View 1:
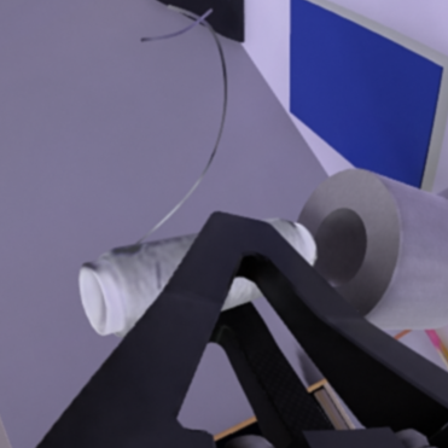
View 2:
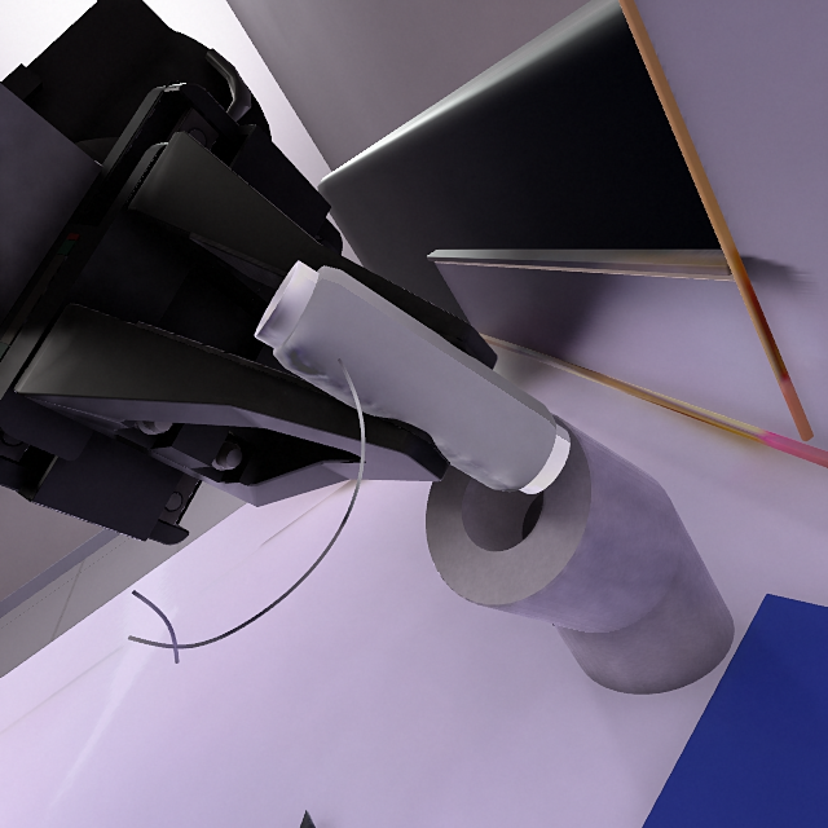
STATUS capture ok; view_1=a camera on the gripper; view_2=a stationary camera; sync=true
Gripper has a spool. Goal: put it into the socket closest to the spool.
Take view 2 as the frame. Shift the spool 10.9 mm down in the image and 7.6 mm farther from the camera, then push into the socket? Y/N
No. Swing the spool's rear end 4.2° down in the image and 21.5° closer to the camera, pivoting on its leading end. Then make that move, and slide it straight in.
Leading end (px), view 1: (296, 248)
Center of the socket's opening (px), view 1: (338, 246)
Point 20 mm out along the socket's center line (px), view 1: (272, 233)
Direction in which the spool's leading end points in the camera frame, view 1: [0.65, -0.06, 0.75]
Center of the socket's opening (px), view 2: (500, 501)
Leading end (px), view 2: (543, 460)
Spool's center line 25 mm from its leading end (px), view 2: (438, 396)
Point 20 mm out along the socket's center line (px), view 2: (436, 473)
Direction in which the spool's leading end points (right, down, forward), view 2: [0.81, 0.48, 0.33]
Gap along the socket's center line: 3.0 mm
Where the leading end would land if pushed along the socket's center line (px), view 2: (552, 465)
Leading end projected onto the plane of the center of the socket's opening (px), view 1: (305, 250)
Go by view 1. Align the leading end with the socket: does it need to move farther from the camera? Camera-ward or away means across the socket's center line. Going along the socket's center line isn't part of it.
No
